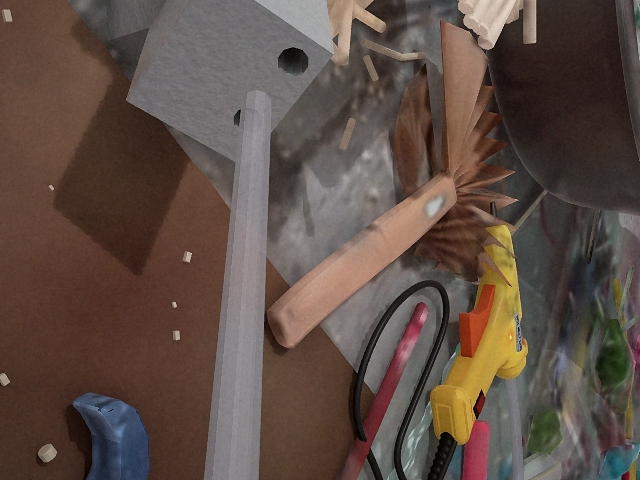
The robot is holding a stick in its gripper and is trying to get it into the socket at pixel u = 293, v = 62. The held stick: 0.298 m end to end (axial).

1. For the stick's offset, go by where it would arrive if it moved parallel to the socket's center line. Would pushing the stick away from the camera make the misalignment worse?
Yes
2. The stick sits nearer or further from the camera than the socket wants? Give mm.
Further, 2.8 mm.
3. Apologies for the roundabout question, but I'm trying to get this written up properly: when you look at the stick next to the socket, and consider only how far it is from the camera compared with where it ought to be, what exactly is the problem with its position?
It's too far from the camera
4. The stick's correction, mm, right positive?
8.9 mm
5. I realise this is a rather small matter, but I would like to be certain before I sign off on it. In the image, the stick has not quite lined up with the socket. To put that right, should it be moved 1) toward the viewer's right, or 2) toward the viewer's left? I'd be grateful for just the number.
1
